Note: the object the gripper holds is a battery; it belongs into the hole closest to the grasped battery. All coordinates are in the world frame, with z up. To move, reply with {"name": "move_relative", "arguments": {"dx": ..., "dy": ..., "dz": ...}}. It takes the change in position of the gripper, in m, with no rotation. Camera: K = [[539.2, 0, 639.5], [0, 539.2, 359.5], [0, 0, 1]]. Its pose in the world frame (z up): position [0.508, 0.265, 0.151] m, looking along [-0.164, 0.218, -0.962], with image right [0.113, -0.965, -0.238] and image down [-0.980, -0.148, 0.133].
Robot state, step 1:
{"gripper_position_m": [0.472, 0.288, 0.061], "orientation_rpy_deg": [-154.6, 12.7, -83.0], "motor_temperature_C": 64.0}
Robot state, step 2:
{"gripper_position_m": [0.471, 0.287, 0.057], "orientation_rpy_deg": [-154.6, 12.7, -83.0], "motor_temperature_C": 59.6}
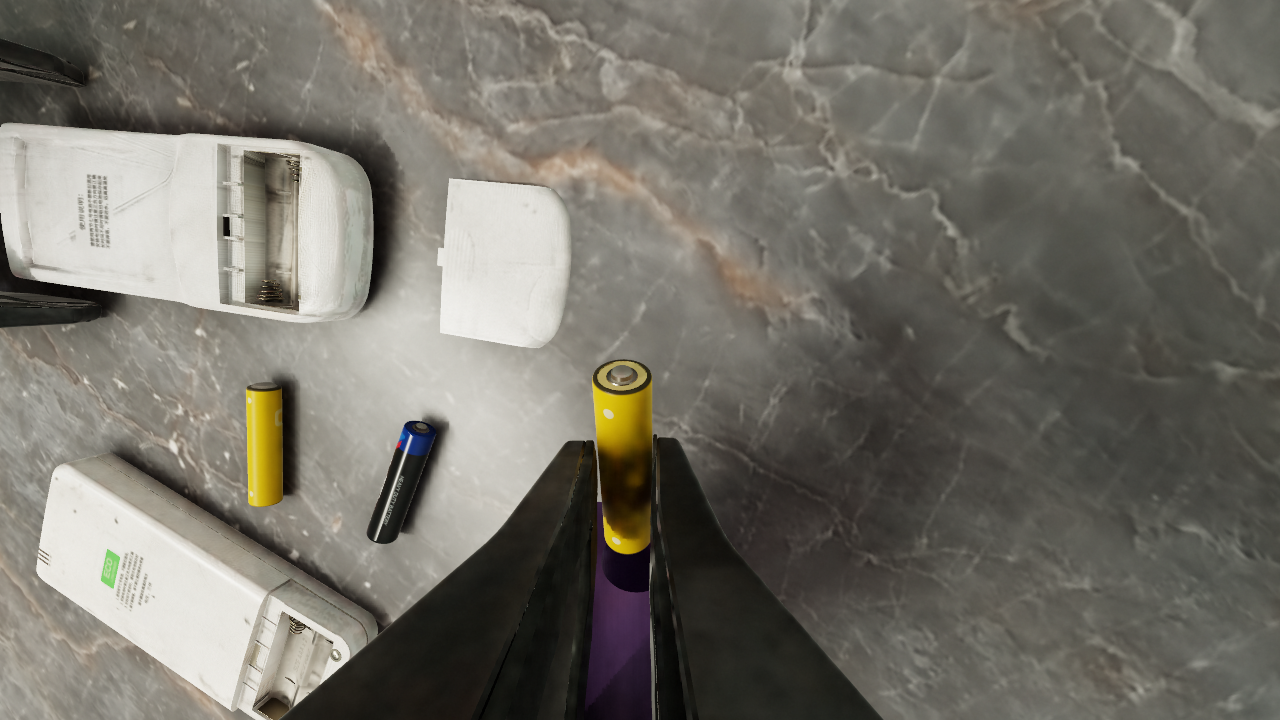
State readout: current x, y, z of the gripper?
[0.471, 0.287, 0.057]
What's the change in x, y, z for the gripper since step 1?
[-0.001, -0.001, -0.004]
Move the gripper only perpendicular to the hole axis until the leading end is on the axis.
{"name": "move_relative", "arguments": {"dx": -0.001, "dy": -0.003, "dz": 0.003}}
